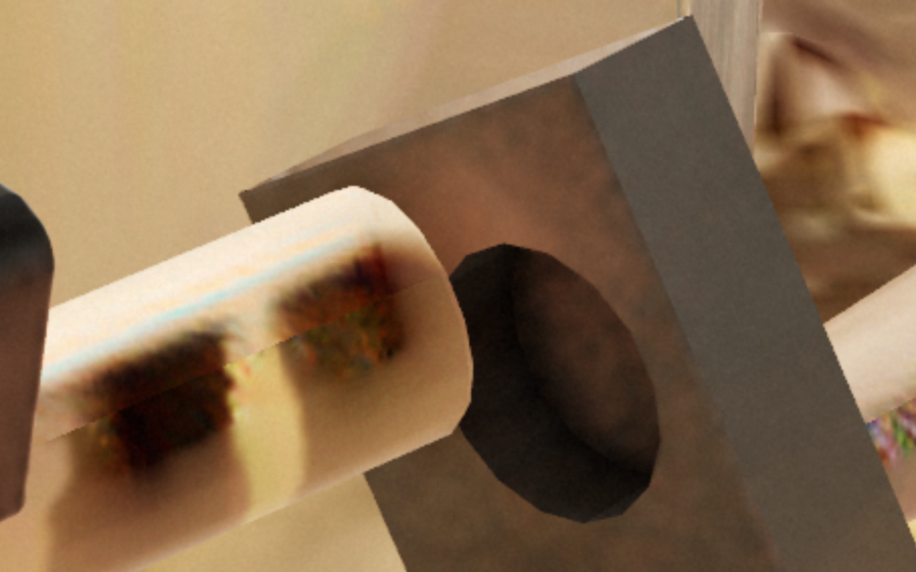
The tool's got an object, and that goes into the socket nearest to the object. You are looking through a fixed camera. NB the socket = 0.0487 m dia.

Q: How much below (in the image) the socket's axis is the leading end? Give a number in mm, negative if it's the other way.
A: -22.3
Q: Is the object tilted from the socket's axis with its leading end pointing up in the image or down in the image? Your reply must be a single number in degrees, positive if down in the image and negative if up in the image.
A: +5
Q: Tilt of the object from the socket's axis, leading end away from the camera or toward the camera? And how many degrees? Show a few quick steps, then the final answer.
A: Leading end at x=398, y=309
50 mm back along its center line: x=136, y=423
If it were straight, that would be at x=177, y=428
The difference has a component of 40.0 px away from the camera
At about 3.72 px/mm, that's 40.0 / 3.72 = 10.8 mm
Its back end leans asin(10.8 / 50) = 12° that way, so its leading end points toward the camera
Final answer: toward, 12°
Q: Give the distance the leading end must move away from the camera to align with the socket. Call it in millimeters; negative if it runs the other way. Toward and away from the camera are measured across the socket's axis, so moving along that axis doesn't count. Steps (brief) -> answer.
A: Leading end at x=398, y=309, socket at x=544, y=384
Gap along the axis ≈ 11.2 mm
Pushed straight in, it lands at x=444, y=284
Its miss has a component of 38.4 px away from the camera
Scale that way ≈ 3.93 px/mm
Offset = 38.4 / 3.93 = 9.8 mm
Final answer: -9.8
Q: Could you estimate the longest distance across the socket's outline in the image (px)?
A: 303 px
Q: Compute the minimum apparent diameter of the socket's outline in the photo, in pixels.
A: 195 px
